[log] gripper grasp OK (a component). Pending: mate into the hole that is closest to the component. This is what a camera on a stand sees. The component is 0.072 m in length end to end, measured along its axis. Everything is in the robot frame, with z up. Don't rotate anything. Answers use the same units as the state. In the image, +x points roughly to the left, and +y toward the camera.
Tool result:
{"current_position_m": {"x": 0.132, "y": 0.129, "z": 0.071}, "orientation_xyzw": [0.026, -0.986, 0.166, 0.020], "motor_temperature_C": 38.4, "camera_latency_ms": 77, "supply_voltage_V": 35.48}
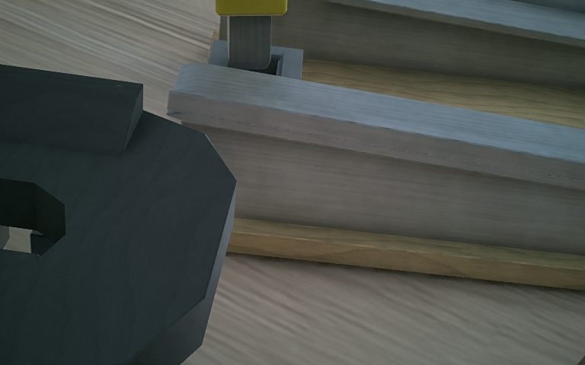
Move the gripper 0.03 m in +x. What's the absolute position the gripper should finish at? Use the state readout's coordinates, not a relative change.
{"x": 0.162, "y": 0.129, "z": 0.071}

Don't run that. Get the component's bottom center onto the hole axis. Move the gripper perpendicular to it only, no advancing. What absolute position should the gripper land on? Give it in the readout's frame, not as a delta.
{"x": 0.130, "y": 0.127, "z": 0.071}
